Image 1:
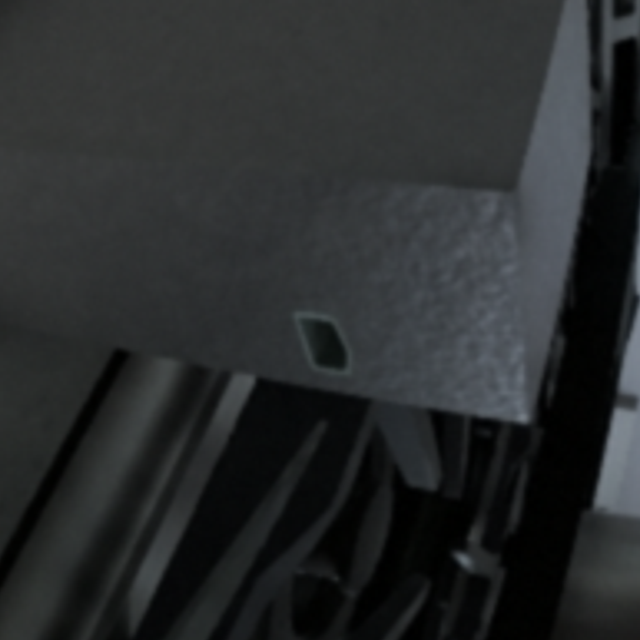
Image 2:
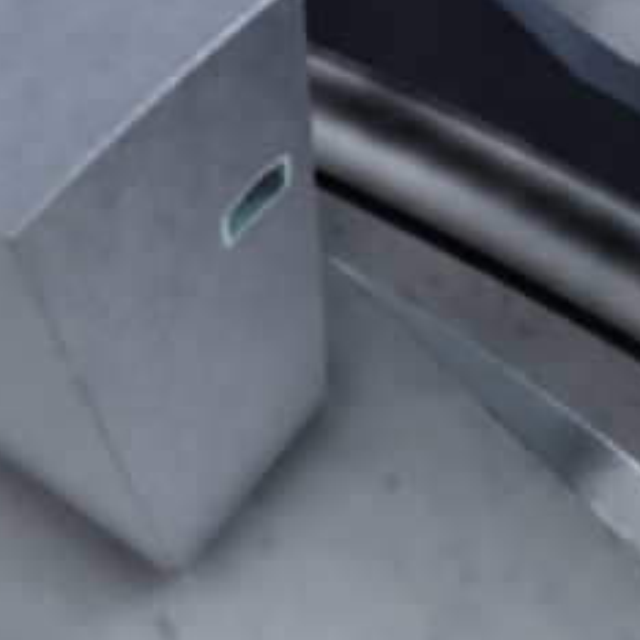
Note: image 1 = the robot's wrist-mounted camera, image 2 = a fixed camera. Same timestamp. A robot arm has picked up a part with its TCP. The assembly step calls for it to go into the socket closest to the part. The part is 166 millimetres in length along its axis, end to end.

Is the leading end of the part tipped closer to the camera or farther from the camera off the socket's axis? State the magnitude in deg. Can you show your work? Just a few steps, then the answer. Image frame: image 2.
Leading end at [326, 257]
20 mm back along its center line: [509, 394]
If it were straight, that would be at [522, 373]
The difference has a component of 2.2 px farther from the camera
At about 1.92 px/mm, that's 2.2 / 1.92 = 1.1 mm
Its back end leans asin(1.1 / 20) = 3° that way, so its leading end points closer to the camera
Final answer: Closer, 3 degrees
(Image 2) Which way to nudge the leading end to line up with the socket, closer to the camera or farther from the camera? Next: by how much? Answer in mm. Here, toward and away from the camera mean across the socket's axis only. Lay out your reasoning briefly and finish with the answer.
Image 2: leading end at [326, 257], socket at [256, 197]
Image 1: leading end at [324, 420], socket at [326, 345]
Let g be the gap along the axis, d the offset away from image 2's camera, and s the offset downward in image 2
s ≈ 1.8 mm
In image 2 it looks 7.8 mm out along the axis: 0.9 g + 0.44 d = 7.8
In image 1 it looks 2.8 mm across the axis (right is positive): -0.57 d - 0.82 s = 2.8
Solving: g = 12.3 mm, d = -7.5 mm
Final answer: Farther, 7.5 mm
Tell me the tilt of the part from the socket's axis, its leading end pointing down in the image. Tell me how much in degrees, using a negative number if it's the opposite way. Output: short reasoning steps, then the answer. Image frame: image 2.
Leading end at [326, 257]
20 mm back along its center line: [509, 394]
If it were straight, that would be at [522, 373]
The difference has a component of 24.7 px down in the image
At about 11.86 px/mm, that's 24.7 / 11.86 = 2.1 mm
Its back end leans asin(2.1 / 20) = 6° that way, so its leading end points up in the image
Final answer: -6
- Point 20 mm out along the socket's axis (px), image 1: [256, 501]
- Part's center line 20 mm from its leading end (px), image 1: [219, 594]
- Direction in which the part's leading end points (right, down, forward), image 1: [0.47, -0.62, 0.63]
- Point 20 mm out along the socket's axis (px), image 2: [428, 293]
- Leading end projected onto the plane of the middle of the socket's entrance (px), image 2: [216, 196]
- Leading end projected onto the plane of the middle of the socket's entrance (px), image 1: [365, 321]
